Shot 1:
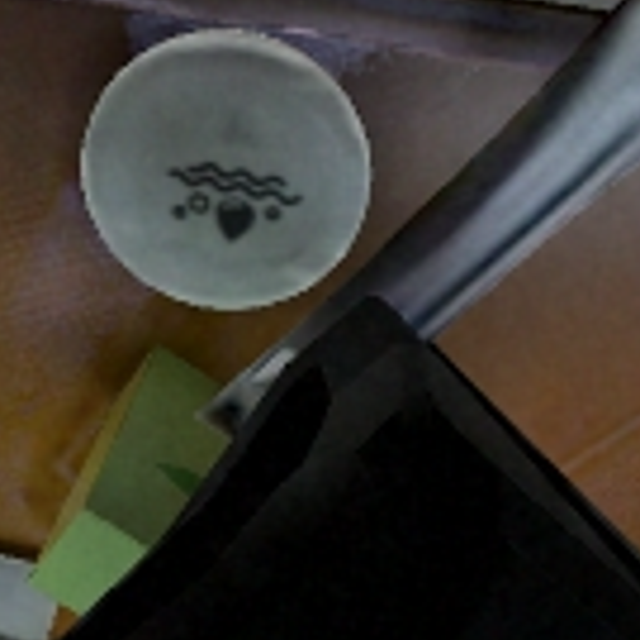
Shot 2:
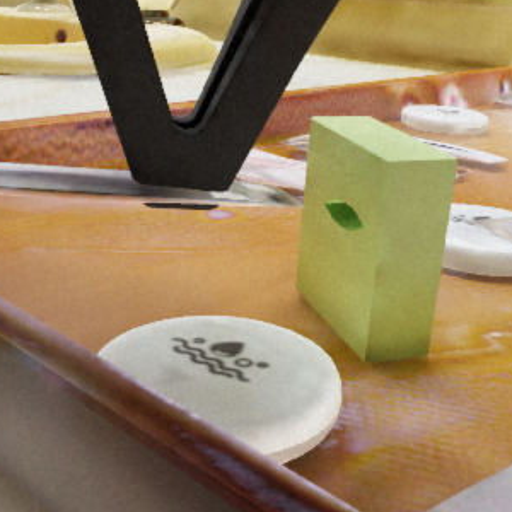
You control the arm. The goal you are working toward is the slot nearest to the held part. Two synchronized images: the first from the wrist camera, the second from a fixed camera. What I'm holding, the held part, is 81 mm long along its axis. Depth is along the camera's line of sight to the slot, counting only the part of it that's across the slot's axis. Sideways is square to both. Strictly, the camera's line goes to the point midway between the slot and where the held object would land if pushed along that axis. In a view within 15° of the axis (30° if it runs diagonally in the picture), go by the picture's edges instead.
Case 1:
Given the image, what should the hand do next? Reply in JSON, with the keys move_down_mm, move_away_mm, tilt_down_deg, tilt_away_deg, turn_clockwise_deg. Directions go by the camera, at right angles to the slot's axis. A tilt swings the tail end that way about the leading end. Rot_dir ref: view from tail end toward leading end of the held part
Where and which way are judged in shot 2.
{"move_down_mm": 4.3, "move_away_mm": 3.0, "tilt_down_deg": 6, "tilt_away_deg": -4, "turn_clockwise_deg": 0}
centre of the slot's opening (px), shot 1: (208, 493)
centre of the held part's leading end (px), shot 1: (241, 451)
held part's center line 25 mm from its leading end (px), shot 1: (364, 336)
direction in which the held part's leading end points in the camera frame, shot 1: [-0.65, 0.68, 0.34]
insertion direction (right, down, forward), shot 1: [-0.57, 0.77, 0.28]
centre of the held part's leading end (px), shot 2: (292, 195)
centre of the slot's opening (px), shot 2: (343, 214)
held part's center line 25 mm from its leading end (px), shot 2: (165, 188)
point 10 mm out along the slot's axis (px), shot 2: (298, 217)
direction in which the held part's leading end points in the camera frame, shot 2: [0.96, 0.06, 0.26]
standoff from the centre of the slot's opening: 12.2 mm
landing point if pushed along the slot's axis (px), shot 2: (348, 193)
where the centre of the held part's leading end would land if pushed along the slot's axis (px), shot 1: (193, 511)
